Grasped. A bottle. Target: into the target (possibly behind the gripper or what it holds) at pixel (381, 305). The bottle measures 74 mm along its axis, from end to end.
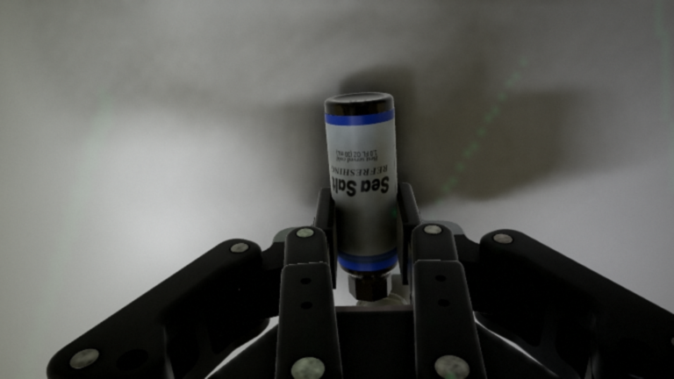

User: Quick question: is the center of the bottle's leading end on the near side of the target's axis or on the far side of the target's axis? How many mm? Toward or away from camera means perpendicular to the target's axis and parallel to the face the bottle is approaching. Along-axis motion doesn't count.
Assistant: Near side, 1.9 mm

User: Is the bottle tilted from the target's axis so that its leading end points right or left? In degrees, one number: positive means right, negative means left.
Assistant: 0.3
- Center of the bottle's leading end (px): (370, 290)
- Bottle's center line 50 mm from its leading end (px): (362, 166)
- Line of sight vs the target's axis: 56.9°
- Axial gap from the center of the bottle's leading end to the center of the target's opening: 8.2 mm
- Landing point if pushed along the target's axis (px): (371, 308)
